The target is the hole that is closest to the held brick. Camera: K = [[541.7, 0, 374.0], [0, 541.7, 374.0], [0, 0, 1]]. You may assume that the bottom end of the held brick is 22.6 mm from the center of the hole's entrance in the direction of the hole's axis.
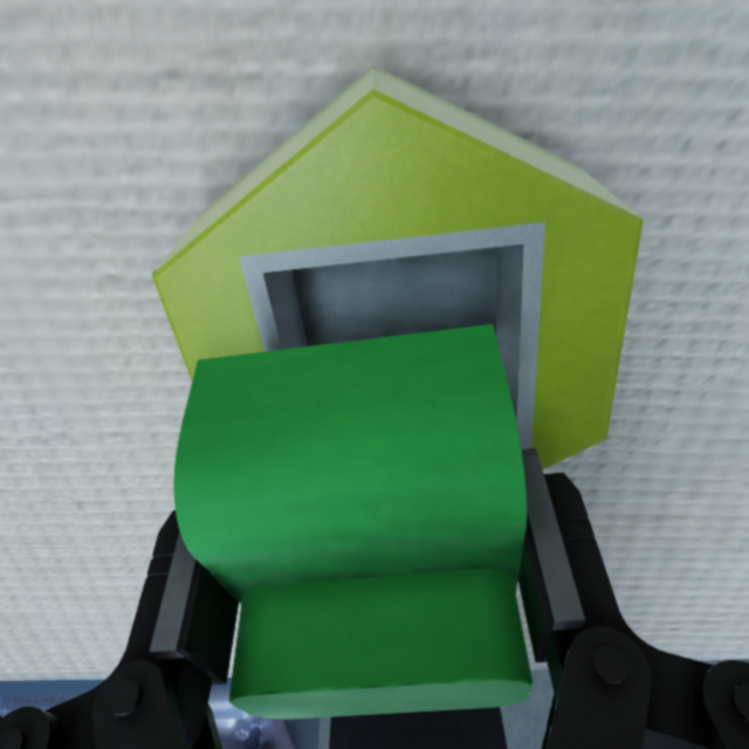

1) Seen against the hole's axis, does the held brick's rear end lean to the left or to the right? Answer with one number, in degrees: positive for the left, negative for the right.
-1
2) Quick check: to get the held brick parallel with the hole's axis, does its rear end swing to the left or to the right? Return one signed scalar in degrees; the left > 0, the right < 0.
1
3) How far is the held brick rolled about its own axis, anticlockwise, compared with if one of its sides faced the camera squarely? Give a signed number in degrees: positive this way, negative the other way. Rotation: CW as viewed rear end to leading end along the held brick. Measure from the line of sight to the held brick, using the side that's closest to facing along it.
8
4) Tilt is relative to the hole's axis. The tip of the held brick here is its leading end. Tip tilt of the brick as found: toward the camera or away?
As found, the tip is tilted 15° toward the camera.
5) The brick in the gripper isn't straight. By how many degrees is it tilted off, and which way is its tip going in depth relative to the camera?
15°, tip toward the camera
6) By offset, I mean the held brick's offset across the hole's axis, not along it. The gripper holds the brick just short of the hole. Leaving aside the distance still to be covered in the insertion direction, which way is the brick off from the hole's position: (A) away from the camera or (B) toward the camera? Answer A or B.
A
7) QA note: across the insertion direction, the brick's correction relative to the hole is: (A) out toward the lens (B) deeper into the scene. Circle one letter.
A
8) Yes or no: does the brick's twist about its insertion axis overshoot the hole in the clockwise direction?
No
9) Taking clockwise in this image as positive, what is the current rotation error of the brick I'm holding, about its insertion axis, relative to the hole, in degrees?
-2°
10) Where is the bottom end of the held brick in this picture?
(365, 427)
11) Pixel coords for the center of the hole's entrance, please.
(402, 366)
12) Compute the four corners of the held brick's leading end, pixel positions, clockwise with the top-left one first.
(196, 359), (493, 323), (489, 478), (278, 498)
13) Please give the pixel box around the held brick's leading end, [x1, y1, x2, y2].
[196, 323, 493, 498]
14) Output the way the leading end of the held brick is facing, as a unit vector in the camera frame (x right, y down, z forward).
[-0.03, -0.76, 0.65]
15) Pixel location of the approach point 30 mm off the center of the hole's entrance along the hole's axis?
(408, 437)
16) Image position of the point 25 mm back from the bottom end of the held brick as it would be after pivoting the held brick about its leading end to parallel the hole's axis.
(363, 504)
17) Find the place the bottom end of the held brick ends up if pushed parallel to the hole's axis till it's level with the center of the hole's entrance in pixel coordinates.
(366, 376)
